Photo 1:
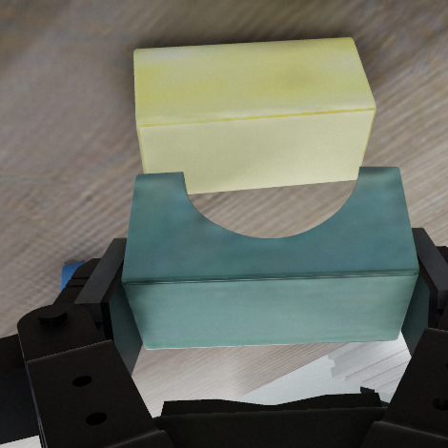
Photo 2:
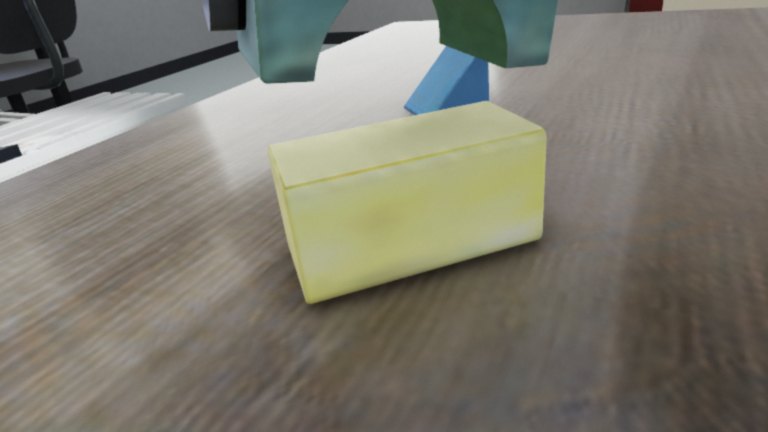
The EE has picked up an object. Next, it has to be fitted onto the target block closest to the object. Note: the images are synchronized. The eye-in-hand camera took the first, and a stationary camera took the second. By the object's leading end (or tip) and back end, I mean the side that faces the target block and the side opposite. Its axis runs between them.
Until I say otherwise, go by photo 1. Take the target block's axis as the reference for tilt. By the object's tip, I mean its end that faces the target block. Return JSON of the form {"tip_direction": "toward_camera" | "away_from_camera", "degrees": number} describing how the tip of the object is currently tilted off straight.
{"tip_direction": "away_from_camera", "degrees": 4}

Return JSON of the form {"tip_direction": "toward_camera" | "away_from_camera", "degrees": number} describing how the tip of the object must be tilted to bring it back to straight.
{"tip_direction": "toward_camera", "degrees": 4}

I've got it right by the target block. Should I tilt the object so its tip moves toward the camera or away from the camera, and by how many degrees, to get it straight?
Tip toward the camera, 4°

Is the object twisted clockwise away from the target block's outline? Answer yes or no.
No

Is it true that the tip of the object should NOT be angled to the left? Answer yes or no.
no
